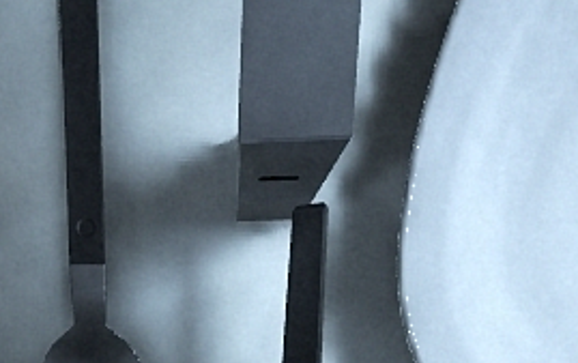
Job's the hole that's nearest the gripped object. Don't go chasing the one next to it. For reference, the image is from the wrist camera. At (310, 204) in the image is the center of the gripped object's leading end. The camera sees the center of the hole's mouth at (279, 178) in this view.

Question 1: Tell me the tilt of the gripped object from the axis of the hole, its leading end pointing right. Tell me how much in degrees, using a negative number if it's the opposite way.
1
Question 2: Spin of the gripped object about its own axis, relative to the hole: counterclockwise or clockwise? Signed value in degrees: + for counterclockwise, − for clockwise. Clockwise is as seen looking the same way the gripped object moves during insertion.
28
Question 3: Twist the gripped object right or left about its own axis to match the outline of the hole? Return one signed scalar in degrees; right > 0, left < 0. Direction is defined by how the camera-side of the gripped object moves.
28
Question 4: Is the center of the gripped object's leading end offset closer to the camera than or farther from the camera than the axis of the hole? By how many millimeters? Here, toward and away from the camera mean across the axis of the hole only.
2.9 mm closer
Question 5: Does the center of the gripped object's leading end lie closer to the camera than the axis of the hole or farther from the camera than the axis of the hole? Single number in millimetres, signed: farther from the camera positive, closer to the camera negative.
-2.9
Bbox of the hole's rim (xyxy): [258, 175, 301, 181]
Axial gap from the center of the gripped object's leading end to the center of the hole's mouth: 6.7 mm
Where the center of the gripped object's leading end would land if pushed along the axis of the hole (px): (312, 173)
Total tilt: 1°
